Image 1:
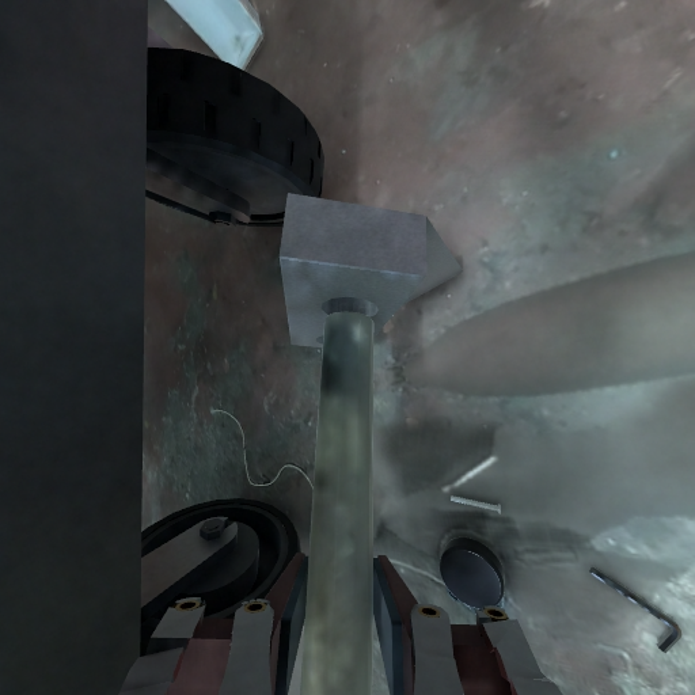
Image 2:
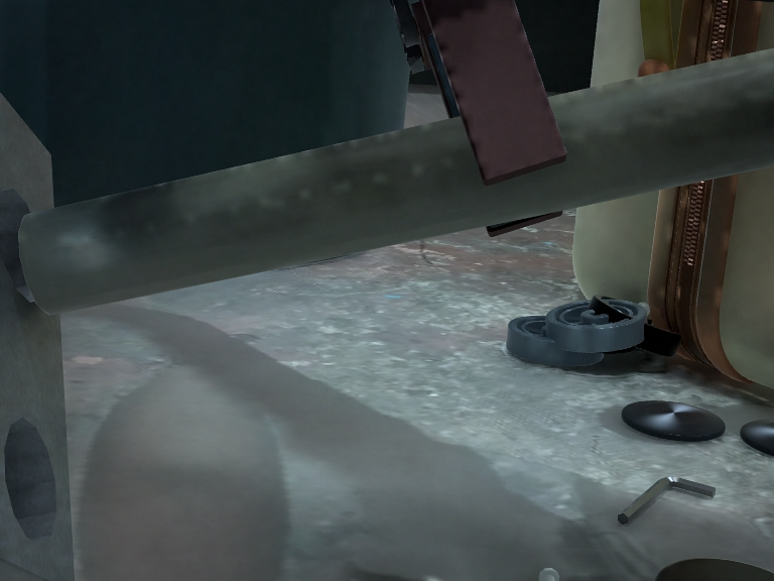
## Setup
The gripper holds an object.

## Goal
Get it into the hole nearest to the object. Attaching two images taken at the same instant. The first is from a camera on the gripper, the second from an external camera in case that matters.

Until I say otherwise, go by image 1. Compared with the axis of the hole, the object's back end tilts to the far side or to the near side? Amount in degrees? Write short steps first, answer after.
If it were straight, the object would be seen about 69° from end-on
It's seen about 69° from end-on
Its back end leans 69 - 69 = 0°
=> 0 deg
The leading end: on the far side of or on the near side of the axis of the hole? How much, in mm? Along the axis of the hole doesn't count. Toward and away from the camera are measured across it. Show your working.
Image 1: leading end at (349, 319), hole at (349, 309)
Image 2: leading end at (36, 265), hole at (21, 245)
Let g be the gap along the axis, d the offset away from image 1's camera, and s the offset to the right in image 1
s ≈ 0.0 mm
In image 1 it looks 5.7 mm out along the axis: 0.92 g + 0.38 d = 5.7
In image 2 it looks 6.0 mm across the axis (down is positive): 0.93 d + 0.38 s = 6.0
Solving: g = 3.5 mm, d = 6.5 mm
=> Far side, 6.5 mm
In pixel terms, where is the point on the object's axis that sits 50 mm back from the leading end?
(343, 410)
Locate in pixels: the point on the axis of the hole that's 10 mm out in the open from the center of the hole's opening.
(348, 326)
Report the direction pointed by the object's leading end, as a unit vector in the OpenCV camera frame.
[0.06, -0.96, 0.26]
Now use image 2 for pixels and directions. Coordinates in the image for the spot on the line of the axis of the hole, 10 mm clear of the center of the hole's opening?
(57, 237)
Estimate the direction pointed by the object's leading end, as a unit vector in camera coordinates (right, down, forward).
[-0.98, 0.21, 0.08]
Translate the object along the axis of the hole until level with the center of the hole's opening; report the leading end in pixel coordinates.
(23, 267)
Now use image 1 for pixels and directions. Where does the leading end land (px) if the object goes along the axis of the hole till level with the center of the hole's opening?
(349, 313)
